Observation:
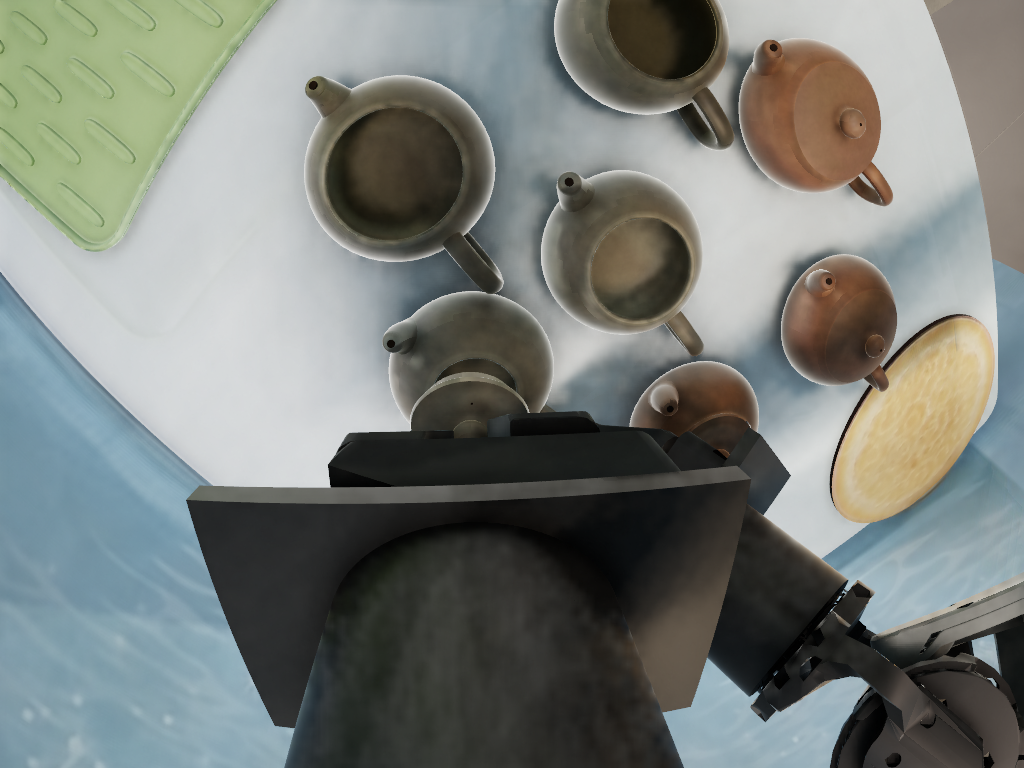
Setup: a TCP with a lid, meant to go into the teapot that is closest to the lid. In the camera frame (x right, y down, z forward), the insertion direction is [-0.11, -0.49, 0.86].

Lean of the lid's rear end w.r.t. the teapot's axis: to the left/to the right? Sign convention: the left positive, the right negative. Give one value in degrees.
1.5

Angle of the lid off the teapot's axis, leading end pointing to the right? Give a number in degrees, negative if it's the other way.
1.5

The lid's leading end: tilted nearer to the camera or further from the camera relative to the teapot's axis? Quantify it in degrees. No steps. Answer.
nearer, 9.8 deg

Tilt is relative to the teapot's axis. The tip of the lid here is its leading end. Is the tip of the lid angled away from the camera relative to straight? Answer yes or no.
no

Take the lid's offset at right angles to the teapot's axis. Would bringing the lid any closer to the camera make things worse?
Yes

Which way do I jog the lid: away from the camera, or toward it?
away

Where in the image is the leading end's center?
[469, 408]

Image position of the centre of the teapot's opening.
[474, 398]

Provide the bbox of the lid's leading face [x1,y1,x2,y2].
[422, 370, 516, 441]

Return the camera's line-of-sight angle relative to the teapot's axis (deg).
31.1 deg

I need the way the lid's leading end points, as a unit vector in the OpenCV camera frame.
[-0.09, -0.63, 0.77]

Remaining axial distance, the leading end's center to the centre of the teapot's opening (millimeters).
34 mm

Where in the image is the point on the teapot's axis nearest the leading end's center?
[479, 441]

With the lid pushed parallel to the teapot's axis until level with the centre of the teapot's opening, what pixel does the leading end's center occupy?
[466, 367]
